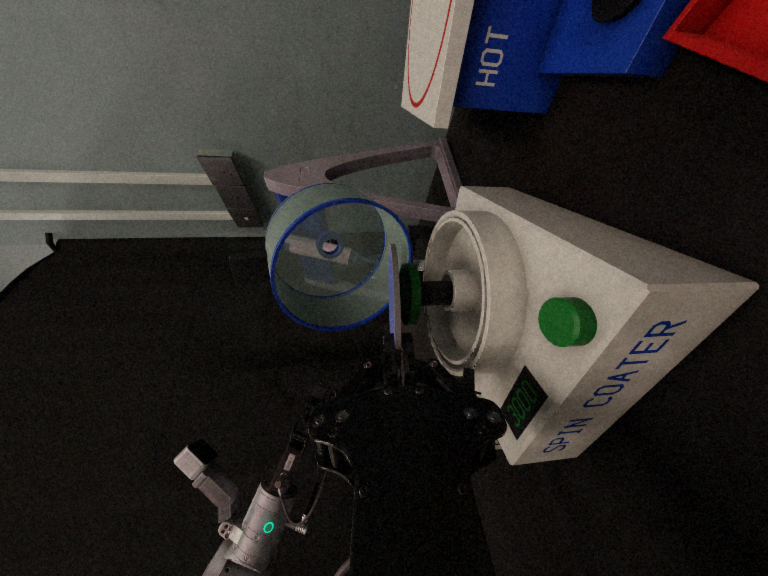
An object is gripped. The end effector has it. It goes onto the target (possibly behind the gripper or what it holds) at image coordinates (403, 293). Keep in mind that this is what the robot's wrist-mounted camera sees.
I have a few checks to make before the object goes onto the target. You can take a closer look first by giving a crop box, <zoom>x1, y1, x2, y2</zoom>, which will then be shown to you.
<zoom>300, 150, 530, 380</zoom>
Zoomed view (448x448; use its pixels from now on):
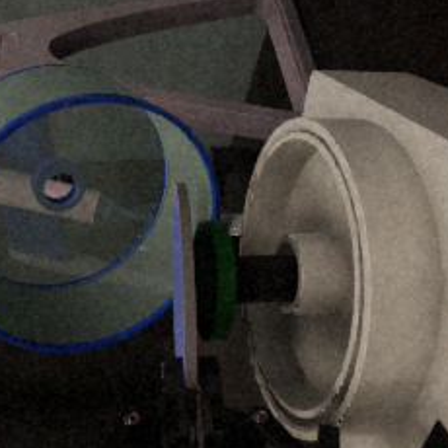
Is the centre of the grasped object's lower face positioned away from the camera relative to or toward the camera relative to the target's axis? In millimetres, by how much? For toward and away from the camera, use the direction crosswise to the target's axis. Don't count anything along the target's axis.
Can't tell exactly from this view: probably between 10.0 mm toward and 8.0 mm away. A closer look or another angle would help.
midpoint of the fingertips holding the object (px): x=189, y=373
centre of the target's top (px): x=202, y=280
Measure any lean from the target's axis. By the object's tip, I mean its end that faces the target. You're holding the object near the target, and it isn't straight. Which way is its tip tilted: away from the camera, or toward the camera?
toward
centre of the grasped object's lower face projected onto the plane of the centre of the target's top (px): x=203, y=309
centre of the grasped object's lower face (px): x=186, y=309
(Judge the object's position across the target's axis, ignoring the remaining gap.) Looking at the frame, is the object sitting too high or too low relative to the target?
Too low
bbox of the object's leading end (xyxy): [179, 183, 197, 442]
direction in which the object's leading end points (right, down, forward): [1.00, -0.03, 0.01]
